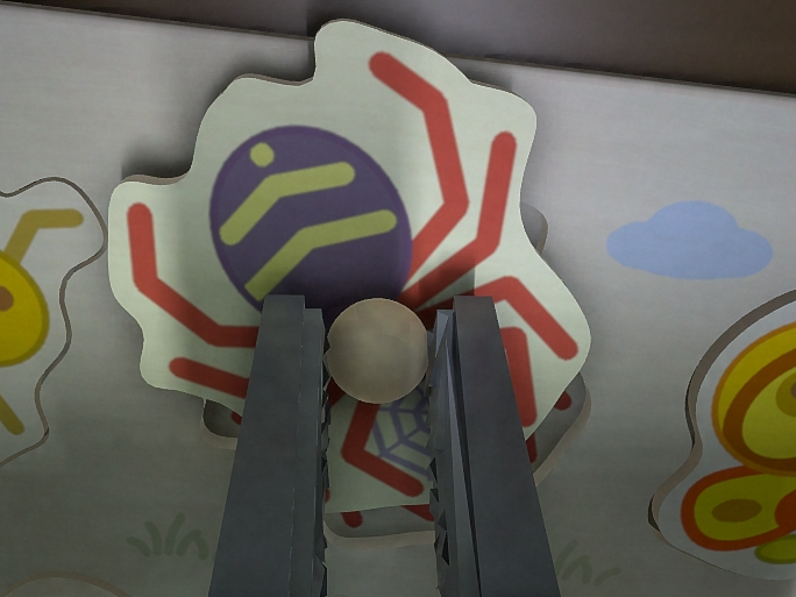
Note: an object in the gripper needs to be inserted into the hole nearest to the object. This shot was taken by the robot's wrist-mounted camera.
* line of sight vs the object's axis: 21 degrees
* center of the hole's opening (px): [395, 371]
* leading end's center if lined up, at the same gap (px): [399, 406]
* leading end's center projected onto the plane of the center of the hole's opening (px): [360, 260]
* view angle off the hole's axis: 27 degrees

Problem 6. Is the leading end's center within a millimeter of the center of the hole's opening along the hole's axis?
no

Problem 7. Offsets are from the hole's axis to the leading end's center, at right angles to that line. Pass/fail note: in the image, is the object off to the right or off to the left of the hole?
Off to the left

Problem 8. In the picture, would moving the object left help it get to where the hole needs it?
No
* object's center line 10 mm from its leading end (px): [363, 318]
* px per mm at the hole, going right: 6.7
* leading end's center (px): [362, 288]

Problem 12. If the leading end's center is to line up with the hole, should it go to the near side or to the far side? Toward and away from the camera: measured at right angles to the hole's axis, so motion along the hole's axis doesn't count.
far side

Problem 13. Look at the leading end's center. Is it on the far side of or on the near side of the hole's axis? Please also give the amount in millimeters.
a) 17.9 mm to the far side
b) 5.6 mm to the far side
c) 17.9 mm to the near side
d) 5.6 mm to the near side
c
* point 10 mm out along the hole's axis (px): [399, 404]
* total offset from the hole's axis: 18.2 mm
